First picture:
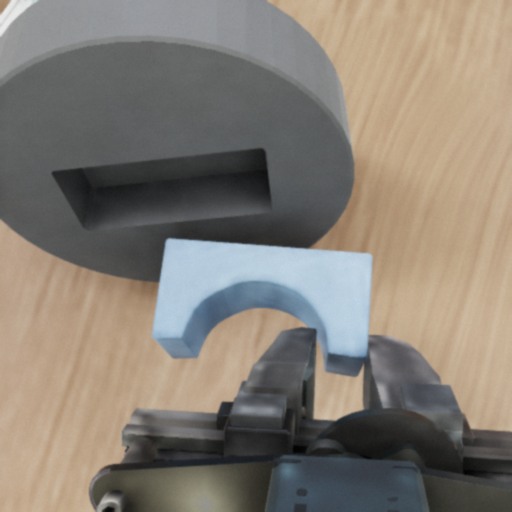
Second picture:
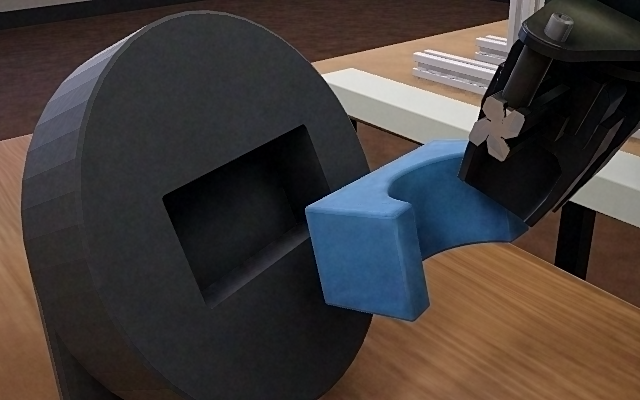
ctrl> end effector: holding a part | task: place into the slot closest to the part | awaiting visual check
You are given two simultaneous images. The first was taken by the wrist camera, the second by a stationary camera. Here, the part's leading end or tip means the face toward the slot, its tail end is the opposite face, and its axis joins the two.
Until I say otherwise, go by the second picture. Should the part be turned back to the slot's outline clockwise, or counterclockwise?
counterclockwise
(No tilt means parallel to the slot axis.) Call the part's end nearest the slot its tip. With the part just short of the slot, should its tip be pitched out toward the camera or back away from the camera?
Out toward the camera
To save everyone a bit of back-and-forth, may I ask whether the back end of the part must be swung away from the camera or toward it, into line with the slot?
Away
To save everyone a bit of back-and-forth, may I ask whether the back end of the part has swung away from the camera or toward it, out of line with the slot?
Toward
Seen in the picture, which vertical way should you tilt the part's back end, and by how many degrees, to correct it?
Up, 12°
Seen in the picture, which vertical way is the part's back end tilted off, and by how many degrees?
Down, 12°
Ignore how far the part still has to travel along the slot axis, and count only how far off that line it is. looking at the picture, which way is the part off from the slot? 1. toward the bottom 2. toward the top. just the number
1
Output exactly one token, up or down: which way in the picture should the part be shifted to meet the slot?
up
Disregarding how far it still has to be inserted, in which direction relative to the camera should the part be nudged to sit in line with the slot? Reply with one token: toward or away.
toward
